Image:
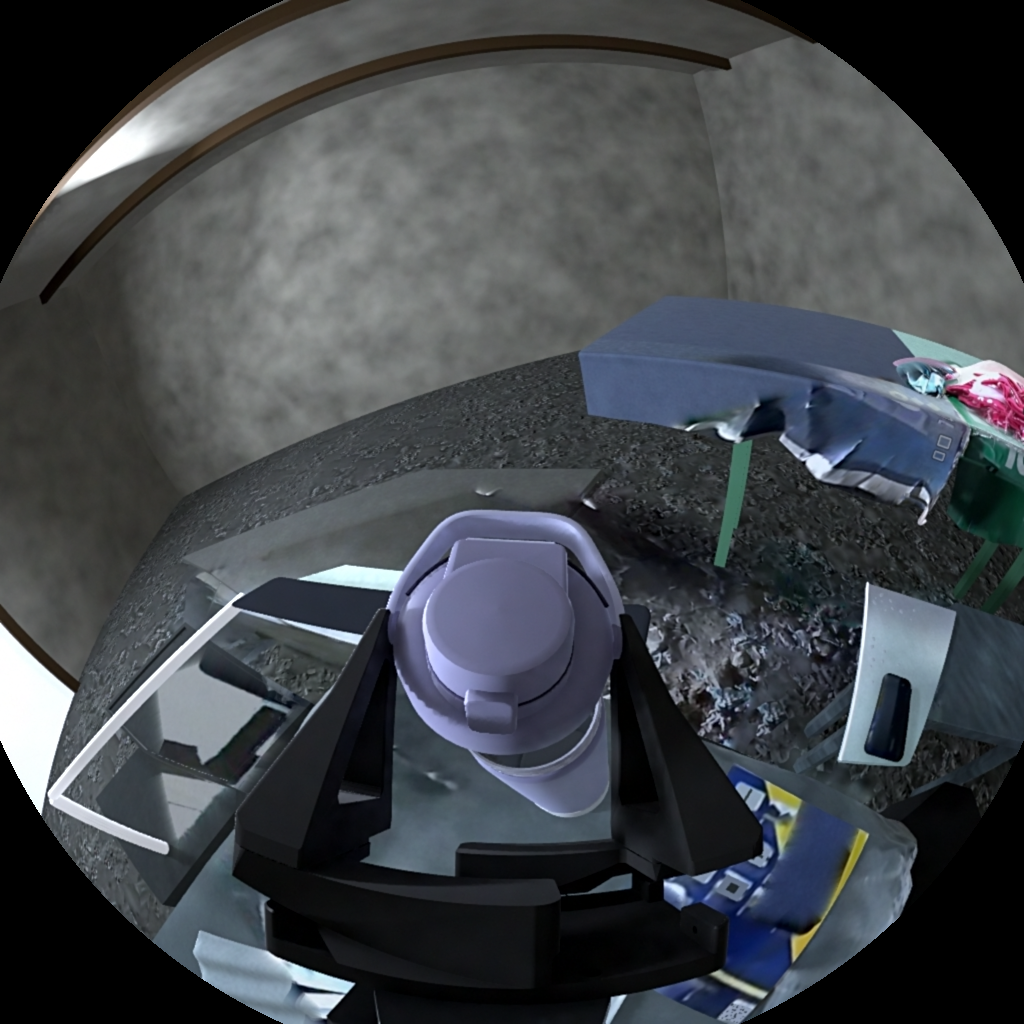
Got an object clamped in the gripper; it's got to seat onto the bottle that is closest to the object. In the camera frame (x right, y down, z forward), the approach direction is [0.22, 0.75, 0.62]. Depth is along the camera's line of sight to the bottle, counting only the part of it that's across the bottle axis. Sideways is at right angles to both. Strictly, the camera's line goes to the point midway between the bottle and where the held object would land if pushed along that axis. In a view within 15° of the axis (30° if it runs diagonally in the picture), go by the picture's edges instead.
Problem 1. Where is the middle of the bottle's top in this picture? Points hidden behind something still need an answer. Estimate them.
(524, 700)

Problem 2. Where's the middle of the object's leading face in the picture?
(504, 658)

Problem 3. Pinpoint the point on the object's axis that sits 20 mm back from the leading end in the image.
(503, 627)

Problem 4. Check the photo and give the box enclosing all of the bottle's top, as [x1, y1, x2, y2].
[454, 638, 601, 772]

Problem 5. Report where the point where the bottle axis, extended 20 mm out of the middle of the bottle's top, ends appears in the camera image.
(514, 682)

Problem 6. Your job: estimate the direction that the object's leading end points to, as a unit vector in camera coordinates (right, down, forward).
[0.00, 0.77, 0.64]

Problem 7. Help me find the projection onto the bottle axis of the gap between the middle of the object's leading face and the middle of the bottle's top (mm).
39.6 mm

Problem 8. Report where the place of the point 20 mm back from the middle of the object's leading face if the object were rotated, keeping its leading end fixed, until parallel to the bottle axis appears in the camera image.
(489, 627)

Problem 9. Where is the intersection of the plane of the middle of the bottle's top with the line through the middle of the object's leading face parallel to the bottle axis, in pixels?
(526, 700)

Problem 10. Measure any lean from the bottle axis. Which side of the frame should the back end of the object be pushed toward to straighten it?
Left

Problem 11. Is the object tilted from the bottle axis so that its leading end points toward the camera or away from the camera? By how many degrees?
away, 5°

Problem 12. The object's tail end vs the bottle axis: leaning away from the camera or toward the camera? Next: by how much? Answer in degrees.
toward, 5°

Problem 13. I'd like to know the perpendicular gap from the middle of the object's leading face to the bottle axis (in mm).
0.7 mm
